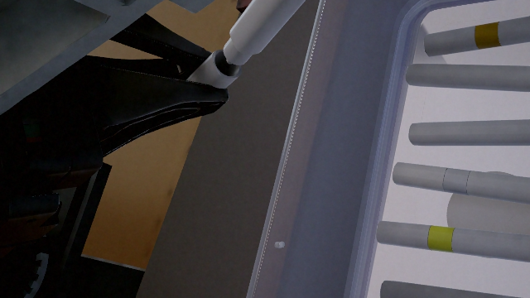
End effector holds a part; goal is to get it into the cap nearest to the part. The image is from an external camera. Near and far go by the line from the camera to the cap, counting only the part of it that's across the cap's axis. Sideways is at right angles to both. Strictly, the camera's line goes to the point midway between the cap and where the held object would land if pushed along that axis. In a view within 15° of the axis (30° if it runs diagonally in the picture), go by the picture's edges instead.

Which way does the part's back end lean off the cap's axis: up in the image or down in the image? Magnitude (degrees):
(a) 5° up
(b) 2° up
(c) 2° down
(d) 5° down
a
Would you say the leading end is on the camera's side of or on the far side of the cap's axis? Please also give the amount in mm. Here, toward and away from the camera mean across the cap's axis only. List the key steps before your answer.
Leading end at x=228, y=62, cap at x=227, y=63
Gap along the axis ≈ 0.8 mm
Pushed straight in, it lands at x=227, y=63
Its miss has a component of 0.7 px away from the camera
Scale that way ≈ 1.86 px/mm
Offset = 0.7 / 1.86 = 0.4 mm
Answer: Far side, 0.4 mm
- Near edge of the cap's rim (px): x=219, y=70
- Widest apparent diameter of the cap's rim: 29 px
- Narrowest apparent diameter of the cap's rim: 20 px
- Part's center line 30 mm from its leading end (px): x=264, y=17
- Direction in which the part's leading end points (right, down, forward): [-0.47, 0.40, 0.79]
